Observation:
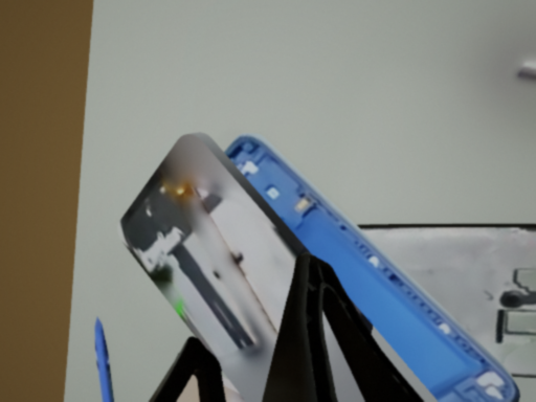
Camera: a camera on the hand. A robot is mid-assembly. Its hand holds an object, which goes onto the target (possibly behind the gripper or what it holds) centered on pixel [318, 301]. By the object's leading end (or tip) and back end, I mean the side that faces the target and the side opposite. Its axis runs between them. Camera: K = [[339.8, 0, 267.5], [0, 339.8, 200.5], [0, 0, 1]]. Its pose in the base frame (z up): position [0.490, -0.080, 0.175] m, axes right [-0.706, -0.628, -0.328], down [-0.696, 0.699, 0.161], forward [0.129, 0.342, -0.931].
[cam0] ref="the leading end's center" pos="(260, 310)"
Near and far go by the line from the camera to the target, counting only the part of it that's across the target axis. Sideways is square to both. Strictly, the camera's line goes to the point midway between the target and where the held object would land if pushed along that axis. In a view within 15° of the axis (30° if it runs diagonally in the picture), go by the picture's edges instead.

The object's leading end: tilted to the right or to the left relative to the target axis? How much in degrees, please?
Right, 2°
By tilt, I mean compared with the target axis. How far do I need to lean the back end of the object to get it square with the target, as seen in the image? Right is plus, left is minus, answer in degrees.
2°
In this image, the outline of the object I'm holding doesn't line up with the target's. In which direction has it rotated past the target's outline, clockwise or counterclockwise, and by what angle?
Clockwise, 6°.
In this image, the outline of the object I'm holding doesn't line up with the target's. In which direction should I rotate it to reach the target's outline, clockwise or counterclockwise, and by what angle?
Counterclockwise, 6°.
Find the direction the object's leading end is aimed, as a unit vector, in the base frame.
[0.01, -0.16, -0.99]
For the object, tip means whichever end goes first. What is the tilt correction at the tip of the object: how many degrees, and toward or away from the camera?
9° away from the camera
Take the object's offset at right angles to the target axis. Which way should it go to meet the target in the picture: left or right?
Right
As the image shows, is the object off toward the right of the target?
No
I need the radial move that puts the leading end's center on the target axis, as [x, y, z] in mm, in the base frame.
[-19.0, -8.0, 0.0]
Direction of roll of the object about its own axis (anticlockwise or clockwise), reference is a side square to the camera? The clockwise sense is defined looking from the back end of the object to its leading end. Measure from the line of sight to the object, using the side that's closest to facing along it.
Clockwise
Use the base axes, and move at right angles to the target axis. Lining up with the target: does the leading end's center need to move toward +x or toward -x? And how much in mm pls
-x, 19 mm
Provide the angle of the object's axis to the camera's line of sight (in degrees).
43°
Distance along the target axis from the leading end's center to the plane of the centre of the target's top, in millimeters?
30 mm
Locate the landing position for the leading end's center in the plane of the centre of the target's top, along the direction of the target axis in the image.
(281, 283)
